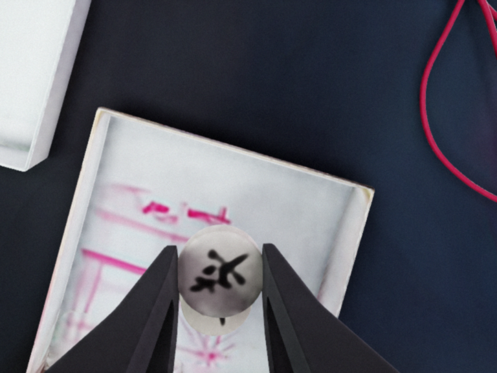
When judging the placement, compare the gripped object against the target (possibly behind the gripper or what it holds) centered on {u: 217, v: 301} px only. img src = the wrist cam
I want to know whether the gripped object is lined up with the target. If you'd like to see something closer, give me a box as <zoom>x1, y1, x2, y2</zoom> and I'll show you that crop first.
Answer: <zoom>40, 93, 320, 373</zoom>
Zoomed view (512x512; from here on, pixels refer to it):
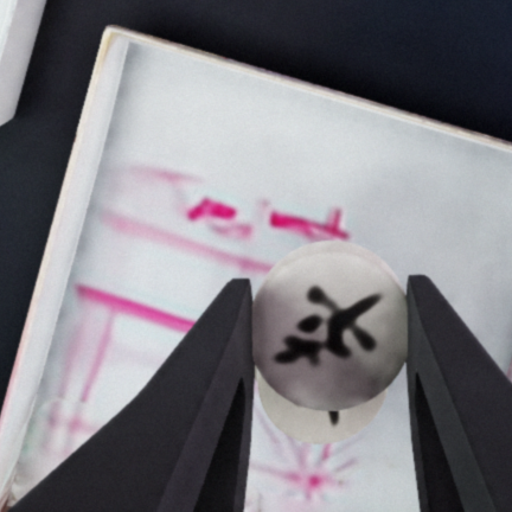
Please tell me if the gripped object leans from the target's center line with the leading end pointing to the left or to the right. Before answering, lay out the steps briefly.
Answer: Leading end at (331, 314)
10 mm back along its center line: (330, 331)
If it were straight, that would be at (338, 331)
The difference has a component of 6.9 px to the left
At about 6.32 px/mm, that's 6.9 / 6.32 = 1.1 mm
Its rear end leans asin(1.1 / 10) = 6° that way, so its leading end points to the right
Answer: right
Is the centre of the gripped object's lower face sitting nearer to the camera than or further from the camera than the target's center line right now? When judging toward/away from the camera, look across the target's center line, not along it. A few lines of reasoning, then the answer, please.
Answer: Leading end at (331, 314), target at (325, 381)
Gap along the axis ≈ 15.2 mm
Pushed straight on, it lands at (322, 292)
Its miss has a component of 85.5 px nearer to the camera
Scale that way ≈ 4.89 px/mm
Offset = 85.5 / 4.89 = 17.5 mm
Answer: nearer
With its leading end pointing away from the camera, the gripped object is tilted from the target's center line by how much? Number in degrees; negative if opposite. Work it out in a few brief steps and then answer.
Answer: Leading end at (331, 314)
10 mm back along its center line: (330, 331)
If it were straight, that would be at (338, 331)
The difference has a component of 2.3 px nearer to the camera
At about 6.05 px/mm, that's 2.3 / 6.05 = 0.4 mm
Its rear end leans asin(0.4 / 10) = 2° that way, so its leading end points further from the camera
Answer: 2
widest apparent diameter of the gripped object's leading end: 152 px
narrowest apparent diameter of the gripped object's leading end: 147 px
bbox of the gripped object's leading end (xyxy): [254, 239, 406, 387]
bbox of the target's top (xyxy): [258, 316, 390, 445]
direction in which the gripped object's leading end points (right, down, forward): [-0.07, -0.07, 1.00]
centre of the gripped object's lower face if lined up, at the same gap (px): (334, 414)
